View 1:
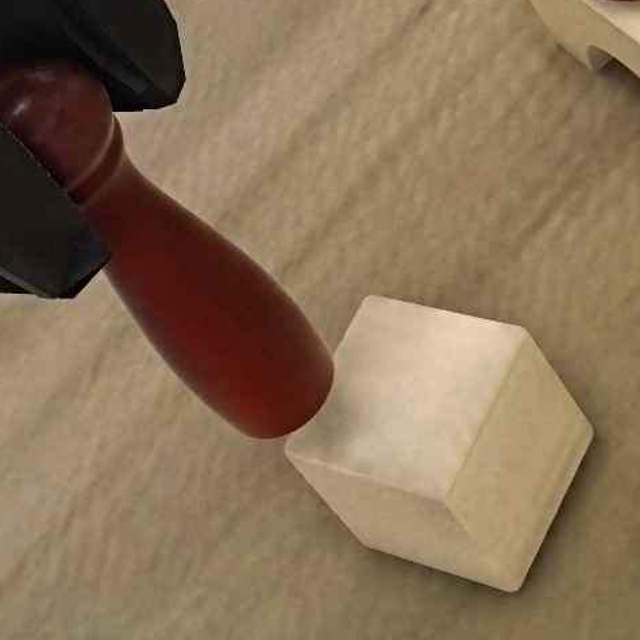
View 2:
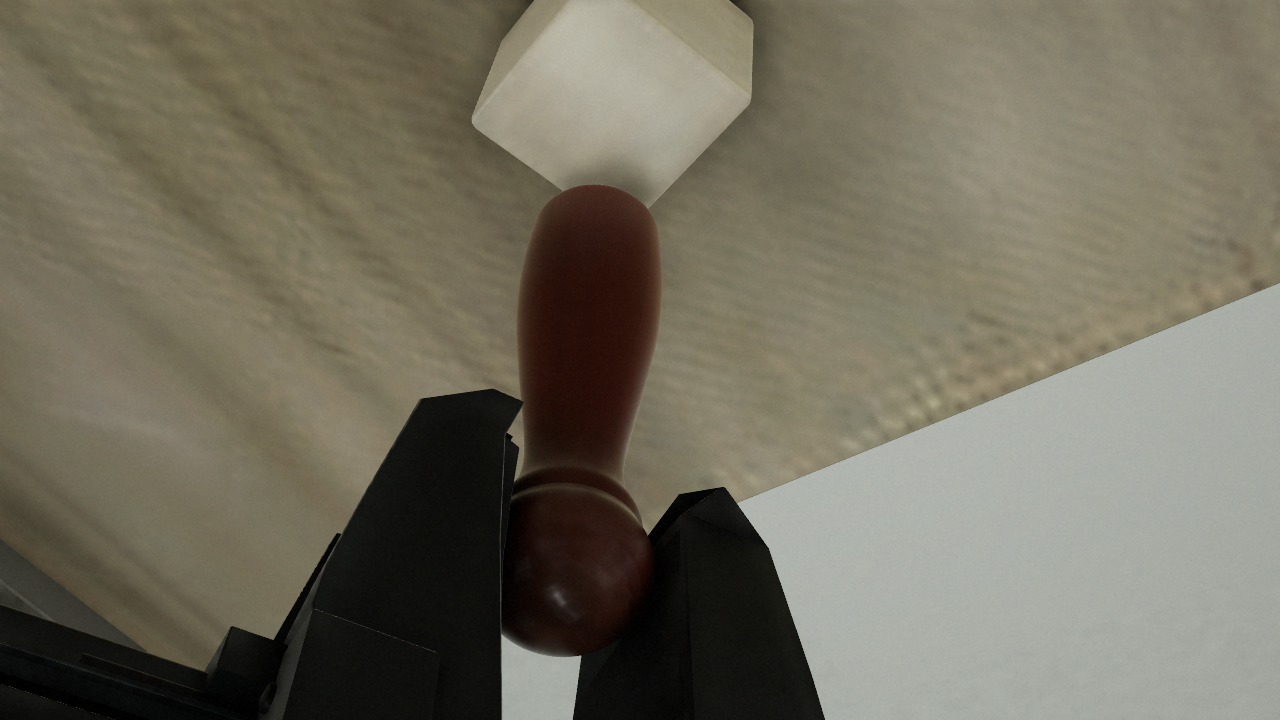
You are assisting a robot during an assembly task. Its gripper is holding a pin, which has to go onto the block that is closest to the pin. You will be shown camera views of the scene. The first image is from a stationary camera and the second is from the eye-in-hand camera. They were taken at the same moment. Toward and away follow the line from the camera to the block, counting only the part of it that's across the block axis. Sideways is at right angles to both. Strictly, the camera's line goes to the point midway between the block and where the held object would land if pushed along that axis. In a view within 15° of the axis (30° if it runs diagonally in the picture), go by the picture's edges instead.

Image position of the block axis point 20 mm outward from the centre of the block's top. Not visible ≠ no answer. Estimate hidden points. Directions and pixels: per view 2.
[597, 187]
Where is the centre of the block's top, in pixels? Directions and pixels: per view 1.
[399, 388]
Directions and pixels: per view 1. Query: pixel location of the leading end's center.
[281, 386]
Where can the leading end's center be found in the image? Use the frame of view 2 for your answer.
[596, 236]
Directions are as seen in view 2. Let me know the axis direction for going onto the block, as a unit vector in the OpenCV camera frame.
[0.05, -0.62, 0.79]
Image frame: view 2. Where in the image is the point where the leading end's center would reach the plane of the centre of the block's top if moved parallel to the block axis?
[601, 203]
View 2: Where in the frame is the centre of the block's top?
[608, 114]
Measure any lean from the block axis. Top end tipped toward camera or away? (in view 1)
toward
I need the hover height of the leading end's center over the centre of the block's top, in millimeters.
9.1 mm
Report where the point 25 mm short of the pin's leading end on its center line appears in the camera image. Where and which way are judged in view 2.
[585, 342]
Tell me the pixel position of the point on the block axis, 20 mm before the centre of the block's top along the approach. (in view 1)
[337, 314]
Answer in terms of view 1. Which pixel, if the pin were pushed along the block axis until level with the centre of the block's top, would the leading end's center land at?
[310, 418]
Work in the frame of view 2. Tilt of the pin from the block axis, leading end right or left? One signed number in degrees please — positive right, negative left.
-1
